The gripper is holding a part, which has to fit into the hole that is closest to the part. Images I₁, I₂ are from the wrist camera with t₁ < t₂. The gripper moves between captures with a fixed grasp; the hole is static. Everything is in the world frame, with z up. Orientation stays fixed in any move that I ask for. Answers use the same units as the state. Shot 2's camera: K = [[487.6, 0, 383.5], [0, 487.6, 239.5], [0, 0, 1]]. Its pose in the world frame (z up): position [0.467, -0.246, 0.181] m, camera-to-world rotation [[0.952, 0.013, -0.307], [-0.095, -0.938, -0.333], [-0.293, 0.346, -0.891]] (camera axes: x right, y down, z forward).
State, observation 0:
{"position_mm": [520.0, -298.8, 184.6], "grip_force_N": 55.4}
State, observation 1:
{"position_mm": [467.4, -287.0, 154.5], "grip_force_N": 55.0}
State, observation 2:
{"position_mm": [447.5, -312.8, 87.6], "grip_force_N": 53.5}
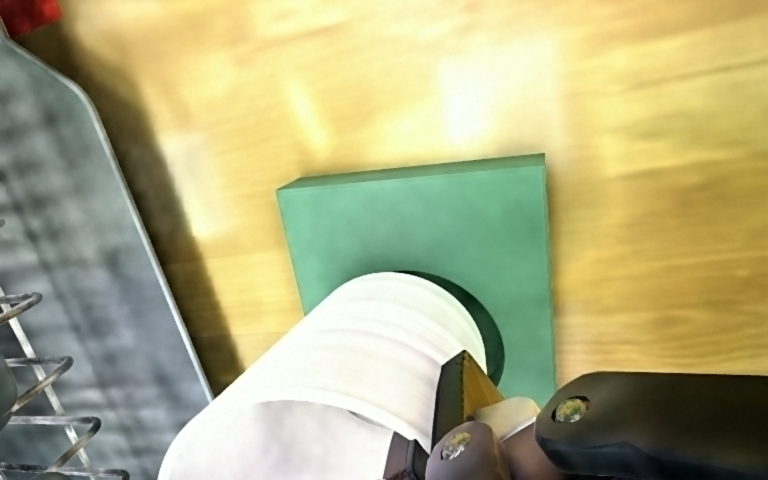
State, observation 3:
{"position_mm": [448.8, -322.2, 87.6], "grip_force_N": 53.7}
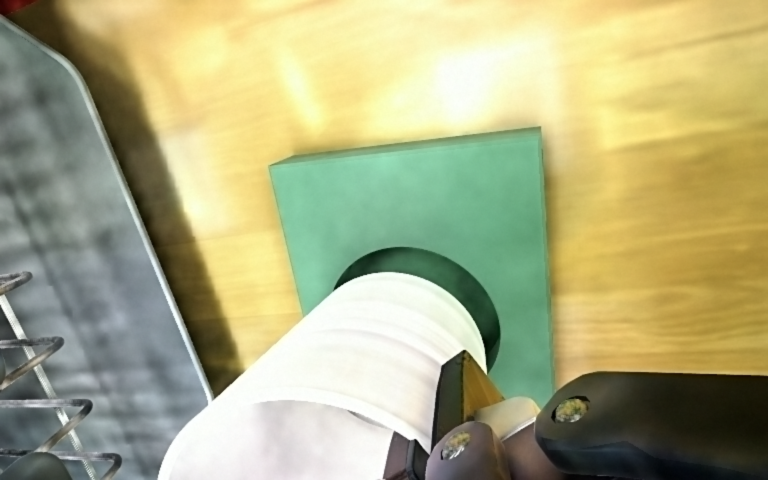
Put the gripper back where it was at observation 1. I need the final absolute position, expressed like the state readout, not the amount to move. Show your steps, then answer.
Now at [448.8, -322.2, 87.6]
Move by [18.6, 35.2, 66.9]
x: 448.8 + 18.6 = 467.4
y: -322.2 + 35.2 = -287.0
z: 87.6 + 66.9 = 154.5
Final answer: [467.4, -287.0, 154.5]
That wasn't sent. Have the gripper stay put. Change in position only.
[0.0, 0.0, 0.0]
